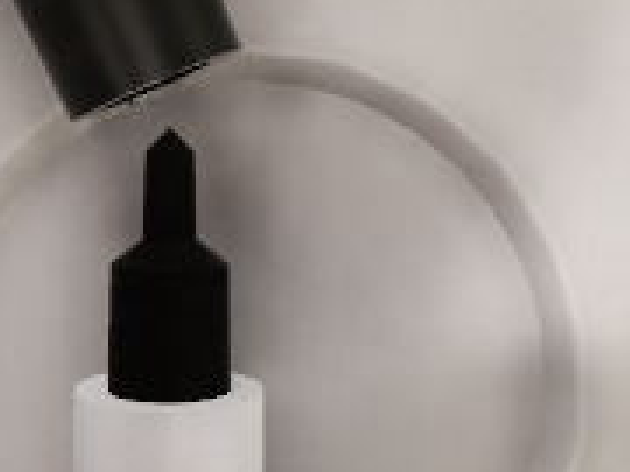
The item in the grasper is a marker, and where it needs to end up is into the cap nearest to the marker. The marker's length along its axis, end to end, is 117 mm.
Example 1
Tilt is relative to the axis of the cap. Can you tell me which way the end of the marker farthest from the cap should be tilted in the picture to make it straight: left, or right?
Right
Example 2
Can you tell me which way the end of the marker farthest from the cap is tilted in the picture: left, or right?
Left
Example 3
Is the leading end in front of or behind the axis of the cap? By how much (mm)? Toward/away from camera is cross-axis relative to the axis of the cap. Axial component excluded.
Unclear from this view: somewhere between 21.0 mm in front and 5.0 mm behind. A closer look or another angle would help.
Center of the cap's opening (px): (157, 85)
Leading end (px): (170, 126)
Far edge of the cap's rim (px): (158, 88)
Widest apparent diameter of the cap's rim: 121 px
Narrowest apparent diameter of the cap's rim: 6 px
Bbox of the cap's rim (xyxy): [102, 61, 212, 109]
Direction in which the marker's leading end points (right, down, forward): [0.00, -1.00, 0.00]
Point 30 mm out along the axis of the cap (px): (296, 399)
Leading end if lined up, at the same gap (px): (175, 125)
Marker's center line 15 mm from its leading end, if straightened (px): (245, 297)
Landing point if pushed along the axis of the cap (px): (151, 83)
